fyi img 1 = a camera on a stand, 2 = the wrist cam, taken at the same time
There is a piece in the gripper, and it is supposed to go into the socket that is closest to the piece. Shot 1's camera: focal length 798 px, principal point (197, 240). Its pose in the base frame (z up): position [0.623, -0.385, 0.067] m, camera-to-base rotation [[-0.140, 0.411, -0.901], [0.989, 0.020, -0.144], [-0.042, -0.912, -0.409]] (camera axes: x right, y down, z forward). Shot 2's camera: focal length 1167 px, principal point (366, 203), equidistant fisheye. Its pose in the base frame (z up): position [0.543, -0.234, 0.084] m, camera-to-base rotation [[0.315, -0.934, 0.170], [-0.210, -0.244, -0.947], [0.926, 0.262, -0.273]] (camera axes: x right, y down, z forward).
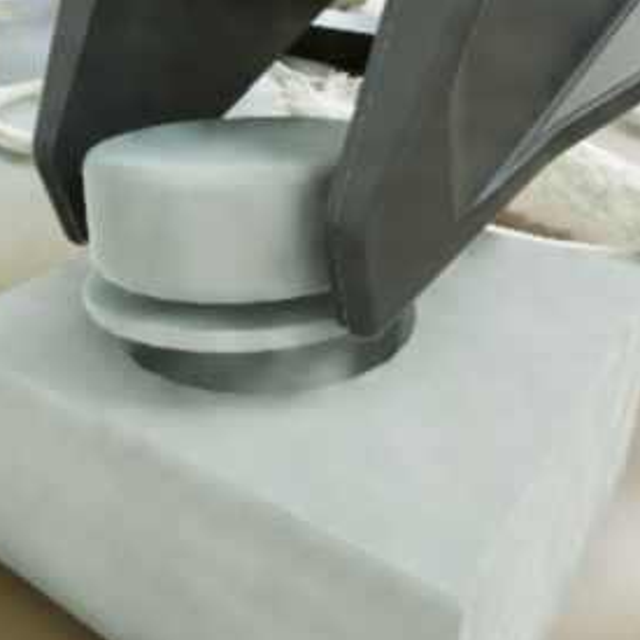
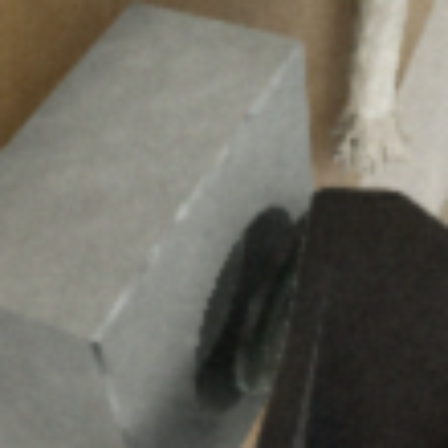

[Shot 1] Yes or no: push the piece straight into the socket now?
No. Swing the piece's rear end 7.1° towards the camera, pivoting on its leading end. Shift the piece 1.7 mm right and 4.5 mm away from the camera. Then push it straight in.
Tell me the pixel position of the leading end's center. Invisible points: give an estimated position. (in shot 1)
(245, 285)
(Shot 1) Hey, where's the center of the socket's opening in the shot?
(262, 304)
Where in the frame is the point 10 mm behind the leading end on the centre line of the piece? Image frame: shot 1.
(241, 182)
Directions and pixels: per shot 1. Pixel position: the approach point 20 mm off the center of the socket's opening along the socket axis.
(261, 114)
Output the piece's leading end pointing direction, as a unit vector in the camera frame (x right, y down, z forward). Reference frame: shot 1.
[0.05, 0.96, 0.29]
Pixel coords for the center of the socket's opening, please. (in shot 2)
(248, 311)
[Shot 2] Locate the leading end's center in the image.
(290, 291)
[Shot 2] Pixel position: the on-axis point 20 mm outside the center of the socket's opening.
(379, 353)
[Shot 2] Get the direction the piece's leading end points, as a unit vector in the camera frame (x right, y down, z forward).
[-0.89, -0.38, 0.26]
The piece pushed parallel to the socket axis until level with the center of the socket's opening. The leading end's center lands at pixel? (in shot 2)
(261, 282)
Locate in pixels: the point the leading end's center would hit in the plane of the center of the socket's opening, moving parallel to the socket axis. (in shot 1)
(245, 327)
